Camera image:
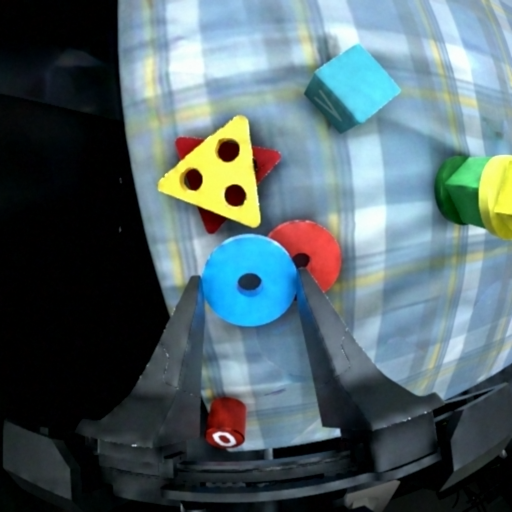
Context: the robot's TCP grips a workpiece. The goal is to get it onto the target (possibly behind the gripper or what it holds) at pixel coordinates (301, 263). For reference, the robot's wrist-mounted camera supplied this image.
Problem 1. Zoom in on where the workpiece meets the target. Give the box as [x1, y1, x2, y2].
[110, 90, 400, 380]
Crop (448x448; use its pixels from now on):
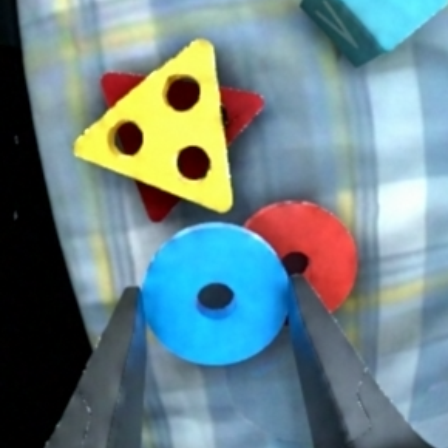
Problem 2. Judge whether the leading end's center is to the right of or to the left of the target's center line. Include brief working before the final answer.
Leading end at (215, 292), target at (295, 268)
Gap along the axis ≈ 12.2 mm
Pushed straight on, it lands at (216, 279)
Its miss has a component of 79.5 px to the left
Scale that way ≈ 2.96 px/mm
Offset = 79.5 / 2.96 = 26.9 mm
Final answer: left
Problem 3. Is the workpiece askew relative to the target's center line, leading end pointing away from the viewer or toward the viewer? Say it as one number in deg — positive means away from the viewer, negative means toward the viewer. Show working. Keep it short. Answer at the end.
If it were straight, the workpiece would be seen about 21° from end-on
It's seen about 22° from end-on
Its tail end leans 22 - 21 = 1° away from the viewer, so its leading end points toward the viewer
Final answer: -1
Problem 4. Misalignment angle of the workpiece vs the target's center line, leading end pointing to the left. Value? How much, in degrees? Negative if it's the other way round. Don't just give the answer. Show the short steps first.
Leading end at (215, 292)
10 mm back along its center line: (216, 304)
If it were straight, that would be at (214, 304)
The difference has a component of 2.1 px to the right
At about 3.46 px/mm, that's 2.1 / 3.46 = 0.6 mm
Its tail end leans asin(0.6 / 10) = 3° that way, so its leading end points to the left
Final answer: +3
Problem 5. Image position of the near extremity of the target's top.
(285, 204)
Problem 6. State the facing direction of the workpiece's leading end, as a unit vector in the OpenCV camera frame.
[-0.05, -0.28, 0.96]
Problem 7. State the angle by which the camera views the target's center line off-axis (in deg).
20
